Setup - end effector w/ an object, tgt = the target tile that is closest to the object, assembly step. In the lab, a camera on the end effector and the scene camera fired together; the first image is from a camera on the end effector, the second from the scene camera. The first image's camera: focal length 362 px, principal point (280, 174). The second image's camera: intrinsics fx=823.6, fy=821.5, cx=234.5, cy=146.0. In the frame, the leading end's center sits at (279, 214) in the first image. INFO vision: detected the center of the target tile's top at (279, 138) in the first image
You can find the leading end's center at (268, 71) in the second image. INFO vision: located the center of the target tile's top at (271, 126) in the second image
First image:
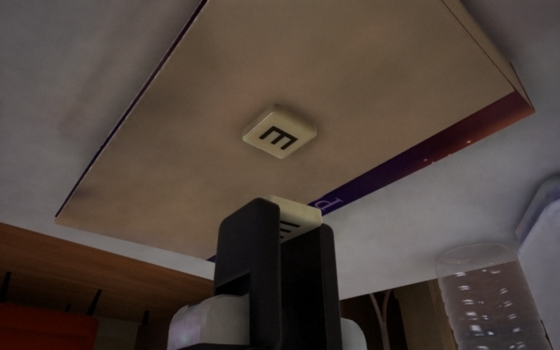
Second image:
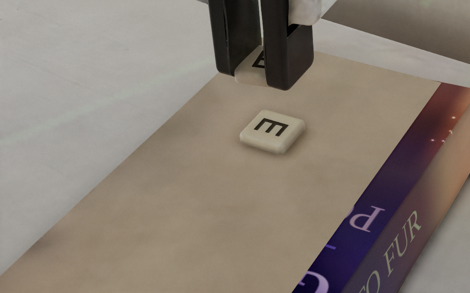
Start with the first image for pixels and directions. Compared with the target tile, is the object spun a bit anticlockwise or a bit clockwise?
anticlockwise
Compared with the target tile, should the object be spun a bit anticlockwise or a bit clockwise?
clockwise
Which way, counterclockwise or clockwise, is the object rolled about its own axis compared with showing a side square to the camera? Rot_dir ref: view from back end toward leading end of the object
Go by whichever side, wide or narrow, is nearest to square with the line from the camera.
Clockwise
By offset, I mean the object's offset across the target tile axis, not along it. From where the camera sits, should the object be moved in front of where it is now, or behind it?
in front
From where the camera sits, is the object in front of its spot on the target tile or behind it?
behind
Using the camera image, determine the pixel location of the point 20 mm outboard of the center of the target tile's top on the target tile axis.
(280, 187)
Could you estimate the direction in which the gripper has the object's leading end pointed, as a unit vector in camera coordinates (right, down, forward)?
[0.00, -0.84, 0.55]
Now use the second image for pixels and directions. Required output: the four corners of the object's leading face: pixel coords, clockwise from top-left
(253, 54), (302, 60), (284, 90), (233, 82)
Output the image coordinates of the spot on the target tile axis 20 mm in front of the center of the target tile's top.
(268, 84)
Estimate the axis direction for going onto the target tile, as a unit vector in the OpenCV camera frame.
[0.09, 0.78, 0.62]
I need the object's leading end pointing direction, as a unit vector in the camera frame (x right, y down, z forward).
[0.10, 0.78, 0.62]
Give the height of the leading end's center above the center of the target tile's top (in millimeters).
27.7
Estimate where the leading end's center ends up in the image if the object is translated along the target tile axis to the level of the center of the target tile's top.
(272, 132)
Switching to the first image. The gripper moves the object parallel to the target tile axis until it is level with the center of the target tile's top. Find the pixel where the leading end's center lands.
(278, 144)
